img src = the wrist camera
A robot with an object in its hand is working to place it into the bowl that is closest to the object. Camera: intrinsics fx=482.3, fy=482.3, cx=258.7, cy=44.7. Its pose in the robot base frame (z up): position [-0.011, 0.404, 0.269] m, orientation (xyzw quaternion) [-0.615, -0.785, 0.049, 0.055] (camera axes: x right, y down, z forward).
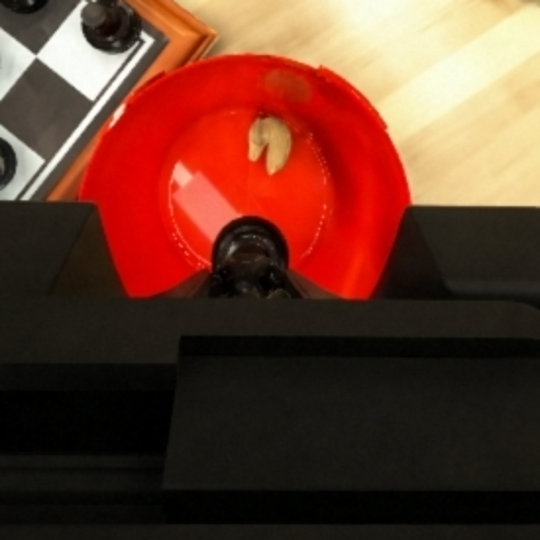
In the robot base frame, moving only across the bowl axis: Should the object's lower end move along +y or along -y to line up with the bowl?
-y

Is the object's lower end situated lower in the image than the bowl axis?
Yes

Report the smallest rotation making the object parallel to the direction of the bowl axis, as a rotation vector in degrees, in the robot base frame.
[0, 1, 0]

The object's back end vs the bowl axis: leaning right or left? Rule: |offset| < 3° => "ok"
ok

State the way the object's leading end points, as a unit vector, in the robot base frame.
[0.01, 0.00, -1.00]

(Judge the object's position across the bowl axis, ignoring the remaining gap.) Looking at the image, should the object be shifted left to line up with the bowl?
Yes

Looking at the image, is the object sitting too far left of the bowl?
No
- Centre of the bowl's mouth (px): (246, 221)
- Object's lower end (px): (250, 256)
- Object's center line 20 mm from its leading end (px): (250, 272)
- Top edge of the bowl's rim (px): (246, 55)
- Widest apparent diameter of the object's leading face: 83 px
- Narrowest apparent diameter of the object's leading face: 78 px

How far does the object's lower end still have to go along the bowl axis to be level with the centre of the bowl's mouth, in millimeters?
Can't tell exactly from nearly end-on: roughly 0 to 8 mm. A look from the side would settle it.
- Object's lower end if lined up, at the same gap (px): (246, 223)
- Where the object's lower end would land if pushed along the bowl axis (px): (250, 254)
